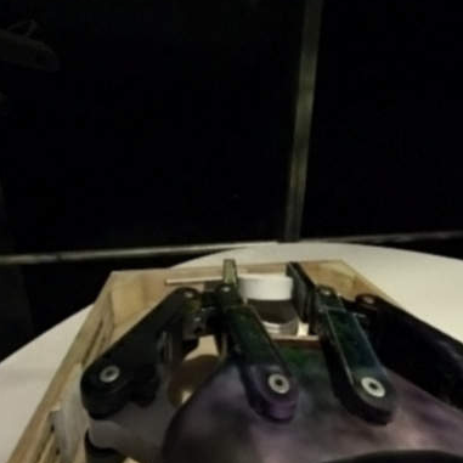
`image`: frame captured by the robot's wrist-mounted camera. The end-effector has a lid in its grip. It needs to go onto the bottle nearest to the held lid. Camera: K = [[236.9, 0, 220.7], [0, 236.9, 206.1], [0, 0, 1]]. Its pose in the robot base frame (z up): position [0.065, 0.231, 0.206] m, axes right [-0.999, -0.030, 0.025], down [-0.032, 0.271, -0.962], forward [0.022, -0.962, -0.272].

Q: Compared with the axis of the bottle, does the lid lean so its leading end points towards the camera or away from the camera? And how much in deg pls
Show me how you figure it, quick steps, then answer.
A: If it were straight, the lid would be seen about 55° from end-on
It's seen about 82° from end-on
Its rear end leans 82 - 55 = 27° away from the camera, so its leading end points towards the camera
So: towards, 27°
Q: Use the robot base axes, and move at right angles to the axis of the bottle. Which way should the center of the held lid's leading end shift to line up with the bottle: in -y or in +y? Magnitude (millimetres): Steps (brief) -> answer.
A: Move right ≈ 7.2 mm, along [-0.98, 0.21, 0.00]
Move away from the camera ≈ 4.9 mm, along [-0.21, -0.98, 0.00]
y: 7.2 × 0.21 + 4.9 × -0.98 = -3.3 mm
So: -y, 3.3 mm
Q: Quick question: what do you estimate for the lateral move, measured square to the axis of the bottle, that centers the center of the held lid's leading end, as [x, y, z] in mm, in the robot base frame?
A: [-8.0, -3.2, 0.0]
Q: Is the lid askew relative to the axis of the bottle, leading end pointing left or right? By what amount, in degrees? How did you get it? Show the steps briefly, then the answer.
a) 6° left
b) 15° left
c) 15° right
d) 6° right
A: Leading end at [261, 294]
10 mm back along its center line: [261, 278]
If it were straight, that would be at [262, 281]
The difference has a component of 1.6 px left
At about 1.58 px/mm, that's 1.6 / 1.58 = 1.0 mm
Its rear end leans asin(1.0 / 10) = 6° that way, so its leading end points right
So: d
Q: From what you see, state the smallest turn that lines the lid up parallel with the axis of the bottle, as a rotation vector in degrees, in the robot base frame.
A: [-28, 0, 0]
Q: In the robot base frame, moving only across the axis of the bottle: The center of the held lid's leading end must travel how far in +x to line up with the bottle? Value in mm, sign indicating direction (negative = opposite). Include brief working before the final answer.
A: Move right ≈ 7.2 mm, along [-0.98, 0.21, 0.00]
Move away from the camera ≈ 4.9 mm, along [-0.21, -0.98, 0.00]
x: 7.2 × -0.98 + 4.9 × -0.21 = -8.1 mm
So: -8.1
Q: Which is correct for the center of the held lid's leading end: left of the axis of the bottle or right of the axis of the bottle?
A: left
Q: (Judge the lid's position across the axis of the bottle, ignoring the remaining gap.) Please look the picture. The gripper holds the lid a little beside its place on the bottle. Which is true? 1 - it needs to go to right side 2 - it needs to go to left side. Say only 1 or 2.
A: 1
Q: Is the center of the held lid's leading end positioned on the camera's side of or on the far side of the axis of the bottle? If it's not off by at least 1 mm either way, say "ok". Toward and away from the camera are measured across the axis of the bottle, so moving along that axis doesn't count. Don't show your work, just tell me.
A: camera's side
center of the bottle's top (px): [271, 306]
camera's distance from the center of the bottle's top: 17.7 cm
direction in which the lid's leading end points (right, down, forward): [-0.03, 0.98, -0.21]
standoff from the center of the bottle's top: 11.2 mm
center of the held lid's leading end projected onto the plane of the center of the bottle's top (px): [260, 309]
